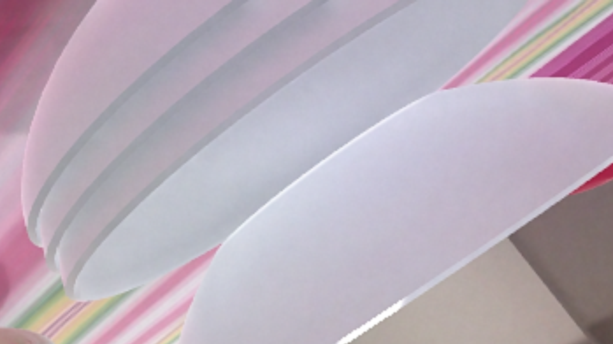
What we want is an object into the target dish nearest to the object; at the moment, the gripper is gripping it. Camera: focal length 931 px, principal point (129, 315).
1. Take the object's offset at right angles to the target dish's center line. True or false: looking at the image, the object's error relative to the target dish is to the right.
True

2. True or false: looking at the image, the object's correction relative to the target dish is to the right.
False

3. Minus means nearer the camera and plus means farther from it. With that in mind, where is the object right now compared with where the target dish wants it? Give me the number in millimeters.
+4.3 mm

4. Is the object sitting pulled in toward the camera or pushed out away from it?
Pushed out away from the camera, 4.3 mm.

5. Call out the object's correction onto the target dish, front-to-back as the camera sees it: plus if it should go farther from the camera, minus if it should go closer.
-4.3 mm
